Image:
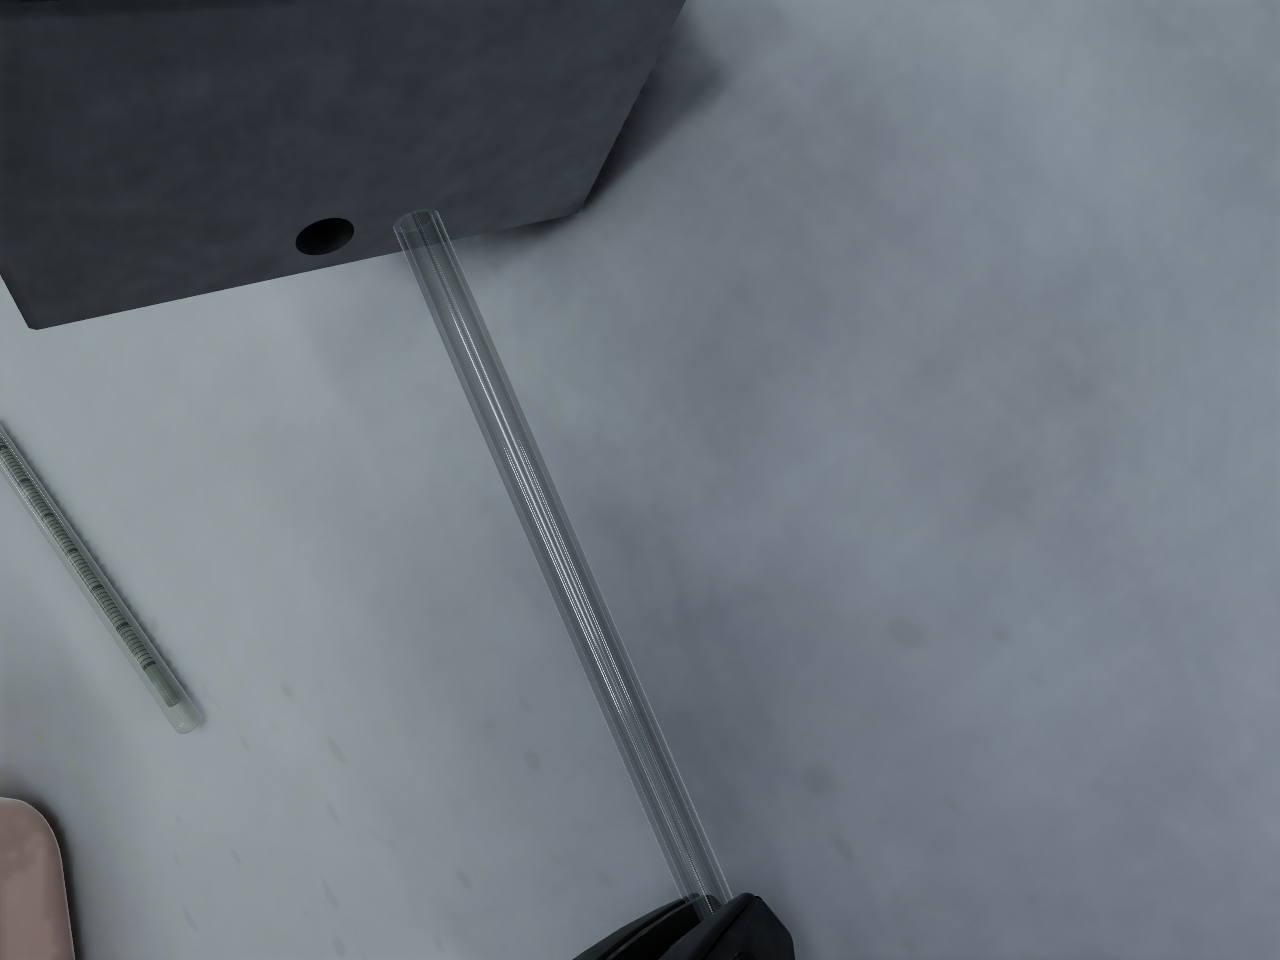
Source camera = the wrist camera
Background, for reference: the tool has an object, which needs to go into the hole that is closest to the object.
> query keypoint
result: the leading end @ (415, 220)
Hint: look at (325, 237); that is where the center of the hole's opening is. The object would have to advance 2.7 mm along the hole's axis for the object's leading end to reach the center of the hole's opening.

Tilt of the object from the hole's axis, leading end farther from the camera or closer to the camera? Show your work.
If it were straight, the object would be seen about 59° from end-on
It's seen about 67° from end-on
Its rear end leans 67 - 59 = 8° farther from the camera, so its leading end points closer to the camera
So: Closer
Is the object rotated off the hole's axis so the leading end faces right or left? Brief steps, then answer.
Leading end at (415, 220)
50 mm back along its center line: (555, 546)
If it were straight, that would be at (576, 534)
The difference has a component of 21.9 px left
At about 7.39 px/mm, that's 21.9 / 7.39 = 3.0 mm
Its rear end leans asin(3.0 / 50) = 3° that way, so its leading end points right
So: Right
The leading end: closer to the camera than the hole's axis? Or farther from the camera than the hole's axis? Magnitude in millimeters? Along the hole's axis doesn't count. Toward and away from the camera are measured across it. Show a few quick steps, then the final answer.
Leading end at (415, 220), hole at (325, 237)
Gap along the axis ≈ 2.7 mm
Pushed straight in, it lands at (407, 204)
Its miss has a component of 2.1 px farther from the camera
Scale that way ≈ 4.1 px/mm
Offset = 2.1 / 4.1 = 0.5 mm
So: 0.5 mm farther
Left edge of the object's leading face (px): (393, 228)
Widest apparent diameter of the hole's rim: 61 px
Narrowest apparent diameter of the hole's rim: 34 px
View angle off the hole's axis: 58°
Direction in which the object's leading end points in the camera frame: [-0.40, -0.92, 0.02]
